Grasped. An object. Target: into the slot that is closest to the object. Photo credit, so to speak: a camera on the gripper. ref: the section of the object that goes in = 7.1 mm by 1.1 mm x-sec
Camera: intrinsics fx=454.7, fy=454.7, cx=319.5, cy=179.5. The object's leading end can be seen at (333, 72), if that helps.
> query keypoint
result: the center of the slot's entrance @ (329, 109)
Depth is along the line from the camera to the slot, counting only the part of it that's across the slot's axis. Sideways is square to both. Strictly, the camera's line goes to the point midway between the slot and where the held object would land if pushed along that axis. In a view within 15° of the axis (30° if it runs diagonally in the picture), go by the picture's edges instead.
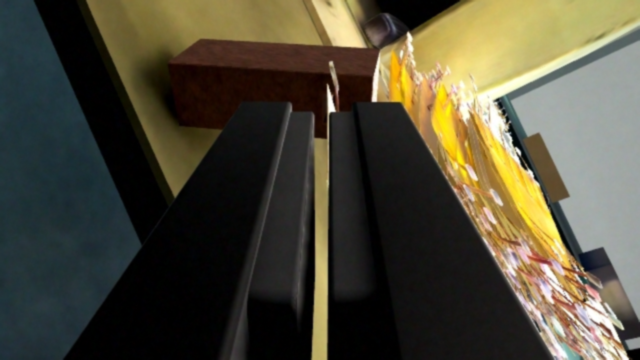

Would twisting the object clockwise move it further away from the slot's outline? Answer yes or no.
No

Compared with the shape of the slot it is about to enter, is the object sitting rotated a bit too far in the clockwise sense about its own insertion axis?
No

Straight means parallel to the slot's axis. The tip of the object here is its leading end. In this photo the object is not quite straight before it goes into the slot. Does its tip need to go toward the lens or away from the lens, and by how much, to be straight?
Toward the lens, 4°

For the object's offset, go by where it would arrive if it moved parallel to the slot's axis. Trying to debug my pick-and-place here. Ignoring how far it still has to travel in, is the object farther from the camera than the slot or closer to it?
Closer

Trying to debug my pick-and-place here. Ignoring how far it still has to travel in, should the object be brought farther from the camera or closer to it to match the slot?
Farther

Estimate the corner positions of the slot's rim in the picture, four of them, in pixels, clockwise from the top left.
(323, 94), (335, 94), (334, 123), (322, 122)

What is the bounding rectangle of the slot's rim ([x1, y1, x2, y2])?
[322, 94, 335, 123]

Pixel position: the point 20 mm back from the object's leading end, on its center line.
(335, 98)

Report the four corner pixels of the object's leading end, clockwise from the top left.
(329, 61), (332, 60), (338, 82), (334, 83)

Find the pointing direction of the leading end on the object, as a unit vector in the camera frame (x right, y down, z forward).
[0.00, -0.55, 0.84]

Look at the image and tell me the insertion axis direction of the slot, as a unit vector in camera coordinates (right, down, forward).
[0.18, -0.54, 0.82]

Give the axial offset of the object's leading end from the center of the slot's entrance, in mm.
1.1 mm

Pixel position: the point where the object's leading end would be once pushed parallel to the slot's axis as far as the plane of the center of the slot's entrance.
(334, 70)

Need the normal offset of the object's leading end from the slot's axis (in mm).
12.9 mm
